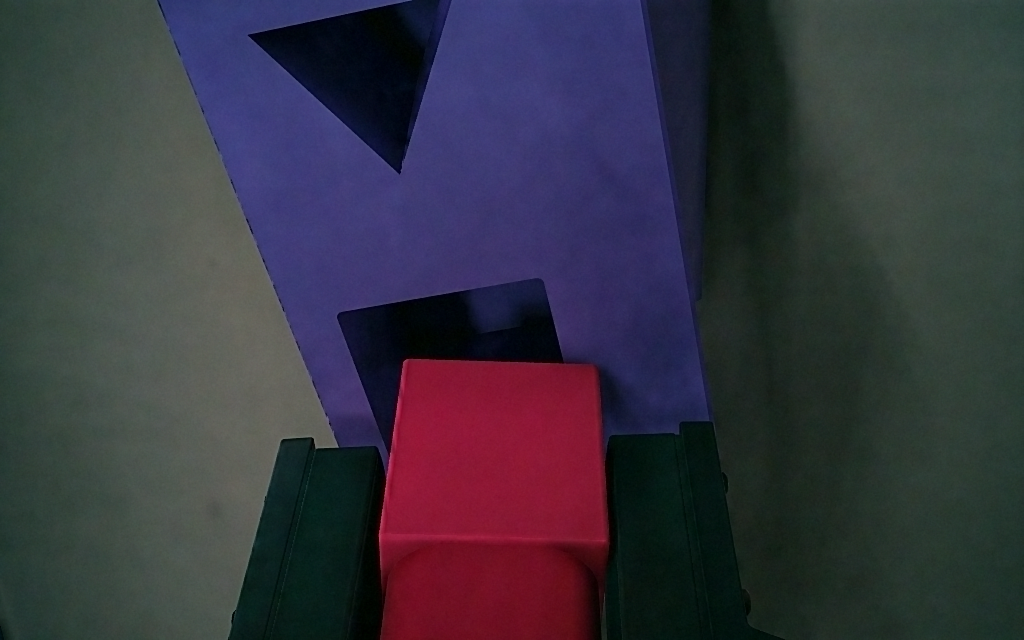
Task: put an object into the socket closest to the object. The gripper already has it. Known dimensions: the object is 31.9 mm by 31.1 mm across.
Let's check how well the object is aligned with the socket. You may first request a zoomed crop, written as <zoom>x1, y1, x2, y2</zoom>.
<zoom>140, 100, 660, 620</zoom>
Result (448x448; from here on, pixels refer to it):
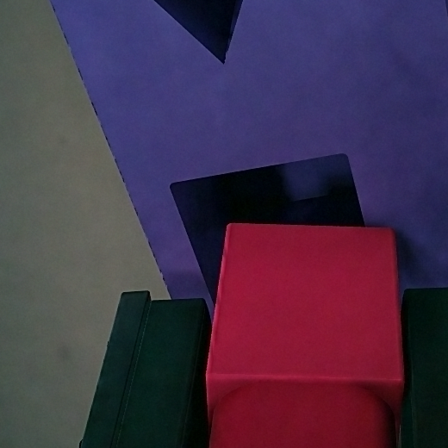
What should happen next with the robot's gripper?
Roll the object 14° anticlockwise, as seen from its tail end. Shift the object 6.3 mm to the left and 11.5 mm toward the viewer. Then push it straight in.
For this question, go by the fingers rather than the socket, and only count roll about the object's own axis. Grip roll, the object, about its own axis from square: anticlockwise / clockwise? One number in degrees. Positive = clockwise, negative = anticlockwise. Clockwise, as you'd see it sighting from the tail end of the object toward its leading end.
5
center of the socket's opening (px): (278, 240)
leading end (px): (309, 289)
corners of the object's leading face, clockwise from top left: (226, 221), (395, 227), (384, 351), (230, 347)
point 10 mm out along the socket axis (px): (276, 275)
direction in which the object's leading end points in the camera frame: [0.02, -0.58, 0.81]
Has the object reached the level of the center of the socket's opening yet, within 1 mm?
yes
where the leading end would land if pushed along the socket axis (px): (309, 288)
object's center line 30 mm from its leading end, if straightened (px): (305, 407)
